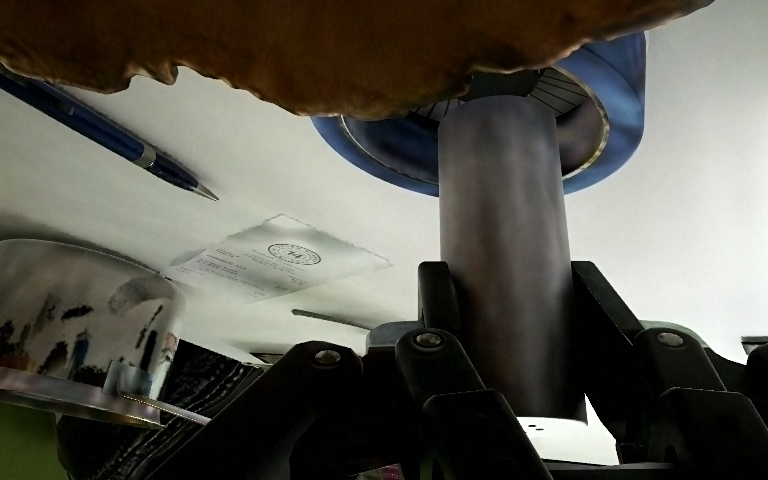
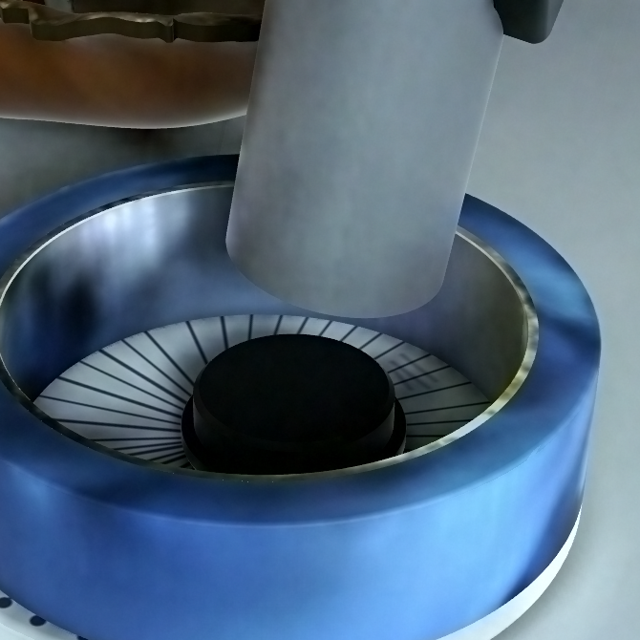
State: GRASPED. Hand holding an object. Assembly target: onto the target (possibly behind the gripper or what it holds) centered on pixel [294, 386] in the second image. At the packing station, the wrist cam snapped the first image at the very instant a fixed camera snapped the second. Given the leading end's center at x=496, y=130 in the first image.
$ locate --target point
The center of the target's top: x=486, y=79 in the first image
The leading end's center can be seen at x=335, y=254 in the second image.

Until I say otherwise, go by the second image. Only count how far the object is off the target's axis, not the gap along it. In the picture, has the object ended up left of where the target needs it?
No

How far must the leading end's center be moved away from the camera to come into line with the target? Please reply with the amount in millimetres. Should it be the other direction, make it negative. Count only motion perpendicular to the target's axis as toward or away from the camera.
-4

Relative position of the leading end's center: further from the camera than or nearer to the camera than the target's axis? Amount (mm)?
4 mm further
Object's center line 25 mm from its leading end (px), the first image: x=501, y=213
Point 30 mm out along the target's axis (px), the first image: x=474, y=170
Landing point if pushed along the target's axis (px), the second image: x=332, y=371
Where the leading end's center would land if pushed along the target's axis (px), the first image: x=503, y=69
